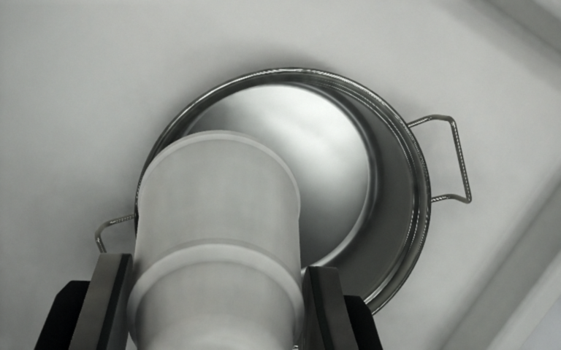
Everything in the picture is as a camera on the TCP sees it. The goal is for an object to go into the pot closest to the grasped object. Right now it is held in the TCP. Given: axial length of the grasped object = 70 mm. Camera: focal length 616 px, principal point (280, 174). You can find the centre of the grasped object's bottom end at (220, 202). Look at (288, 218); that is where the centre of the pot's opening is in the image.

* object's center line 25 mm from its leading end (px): (218, 252)
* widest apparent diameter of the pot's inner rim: 291 px
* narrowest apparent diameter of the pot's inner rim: 268 px
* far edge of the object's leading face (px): (244, 264)
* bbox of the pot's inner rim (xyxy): [139, 73, 426, 346]
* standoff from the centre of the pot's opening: 20.8 mm
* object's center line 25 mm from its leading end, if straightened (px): (226, 235)
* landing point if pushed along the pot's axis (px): (216, 181)
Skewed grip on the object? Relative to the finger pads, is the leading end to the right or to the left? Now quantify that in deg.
0.2° left
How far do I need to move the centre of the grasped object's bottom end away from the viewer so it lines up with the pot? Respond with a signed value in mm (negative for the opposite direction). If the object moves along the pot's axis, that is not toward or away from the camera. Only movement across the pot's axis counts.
+20.4
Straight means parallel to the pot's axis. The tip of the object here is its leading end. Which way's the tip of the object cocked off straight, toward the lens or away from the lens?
Toward
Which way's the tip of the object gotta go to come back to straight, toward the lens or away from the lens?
Away
